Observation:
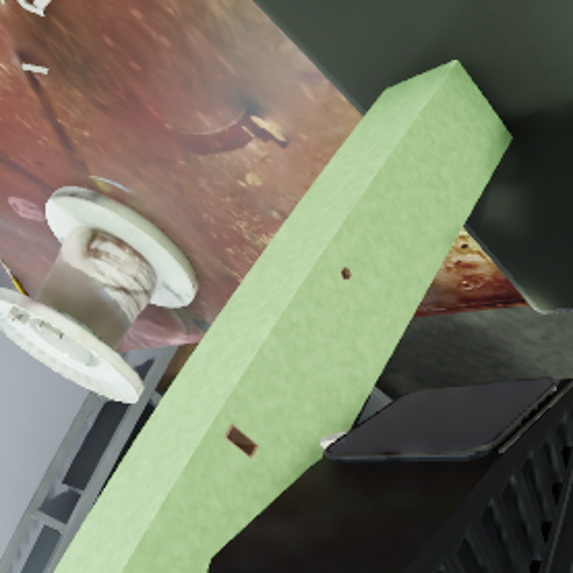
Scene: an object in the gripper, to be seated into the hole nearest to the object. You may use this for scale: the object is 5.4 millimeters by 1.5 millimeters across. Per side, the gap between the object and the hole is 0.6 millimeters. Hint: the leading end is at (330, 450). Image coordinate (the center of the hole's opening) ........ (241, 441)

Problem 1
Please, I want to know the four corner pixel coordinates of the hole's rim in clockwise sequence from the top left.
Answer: (233, 426), (256, 445), (250, 456), (226, 437)
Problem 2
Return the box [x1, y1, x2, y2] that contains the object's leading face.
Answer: [319, 436, 340, 464]
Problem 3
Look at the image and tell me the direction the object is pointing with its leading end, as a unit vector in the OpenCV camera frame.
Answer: [-0.82, 0.22, 0.53]
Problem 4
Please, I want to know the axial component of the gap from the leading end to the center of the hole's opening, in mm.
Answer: 27
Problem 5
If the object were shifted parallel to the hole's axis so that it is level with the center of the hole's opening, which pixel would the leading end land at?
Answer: (244, 442)
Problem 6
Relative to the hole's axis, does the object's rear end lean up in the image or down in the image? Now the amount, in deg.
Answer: Hard to tell from this view: probably between 36° up and 2° up. A closer look or another angle would help.
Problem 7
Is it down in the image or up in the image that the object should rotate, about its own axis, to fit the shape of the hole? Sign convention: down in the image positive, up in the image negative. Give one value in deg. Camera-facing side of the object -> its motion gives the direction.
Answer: 7
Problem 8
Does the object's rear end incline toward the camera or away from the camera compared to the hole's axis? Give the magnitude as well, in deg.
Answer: Unclear from this view: probably between 3° away and 37° away. I'd look again from closer, or from another side.
